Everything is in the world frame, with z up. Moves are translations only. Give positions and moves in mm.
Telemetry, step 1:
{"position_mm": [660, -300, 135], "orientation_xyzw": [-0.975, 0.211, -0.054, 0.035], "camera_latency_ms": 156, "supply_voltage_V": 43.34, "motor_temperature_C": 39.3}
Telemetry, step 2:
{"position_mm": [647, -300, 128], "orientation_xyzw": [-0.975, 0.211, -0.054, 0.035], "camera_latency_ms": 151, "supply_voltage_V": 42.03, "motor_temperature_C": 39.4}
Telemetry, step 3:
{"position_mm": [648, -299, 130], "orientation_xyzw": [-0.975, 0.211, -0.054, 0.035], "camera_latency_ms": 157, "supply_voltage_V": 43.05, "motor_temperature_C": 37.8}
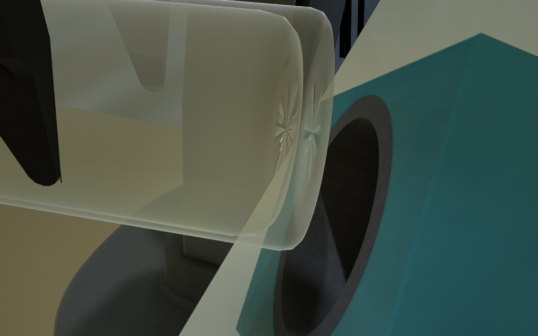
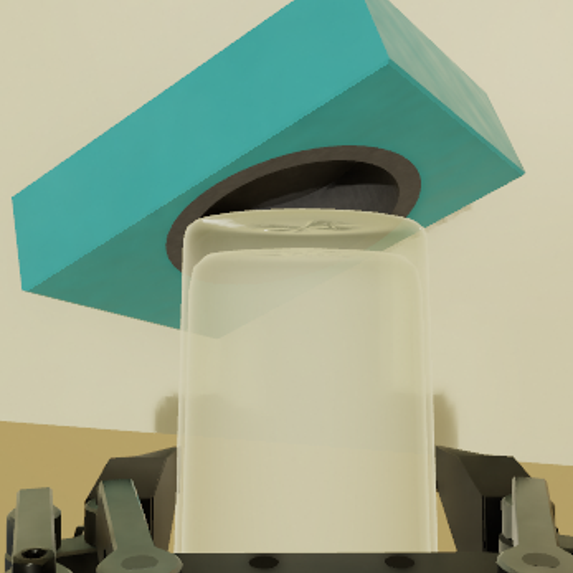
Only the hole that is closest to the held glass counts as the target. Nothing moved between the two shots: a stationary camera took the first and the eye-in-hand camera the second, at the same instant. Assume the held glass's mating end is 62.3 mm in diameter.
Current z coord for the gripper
130

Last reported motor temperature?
37.8 C

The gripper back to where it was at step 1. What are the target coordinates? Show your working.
Now at [648, -299, 130]
Move by [12, -1, 5]
x: 648 + 12 = 660
y: -299 - 1 = -300
z: 130 + 5 = 135
So: [660, -300, 135]
